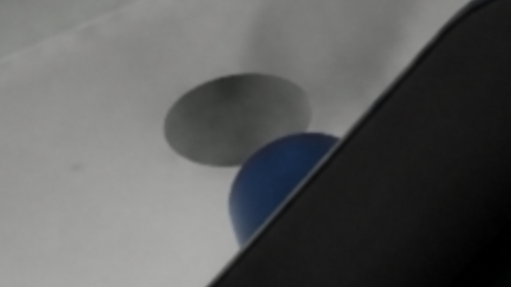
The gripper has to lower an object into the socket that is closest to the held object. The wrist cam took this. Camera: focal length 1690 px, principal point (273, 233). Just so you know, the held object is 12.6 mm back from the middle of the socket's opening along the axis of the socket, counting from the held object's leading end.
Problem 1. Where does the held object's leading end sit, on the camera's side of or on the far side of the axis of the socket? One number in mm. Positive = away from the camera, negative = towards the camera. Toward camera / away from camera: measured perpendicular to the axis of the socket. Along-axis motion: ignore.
-1.7
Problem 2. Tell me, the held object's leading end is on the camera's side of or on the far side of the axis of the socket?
Camera's side
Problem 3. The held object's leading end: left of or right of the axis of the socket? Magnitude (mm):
Right, 5.2 mm
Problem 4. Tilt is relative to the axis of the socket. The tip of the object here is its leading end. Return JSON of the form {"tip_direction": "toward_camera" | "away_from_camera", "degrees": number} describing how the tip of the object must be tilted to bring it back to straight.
{"tip_direction": "toward_camera", "degrees": 24}
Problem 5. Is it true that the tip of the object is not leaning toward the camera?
Yes
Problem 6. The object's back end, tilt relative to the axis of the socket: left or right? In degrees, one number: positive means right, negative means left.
5
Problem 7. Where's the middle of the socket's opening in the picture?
(238, 122)
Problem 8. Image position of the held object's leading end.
(301, 196)
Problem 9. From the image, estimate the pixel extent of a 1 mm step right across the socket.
8.9
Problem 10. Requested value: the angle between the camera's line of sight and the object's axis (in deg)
32 degrees
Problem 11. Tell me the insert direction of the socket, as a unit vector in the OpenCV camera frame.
[-0.15, -0.83, 0.54]
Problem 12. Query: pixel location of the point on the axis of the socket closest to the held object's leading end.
(255, 214)
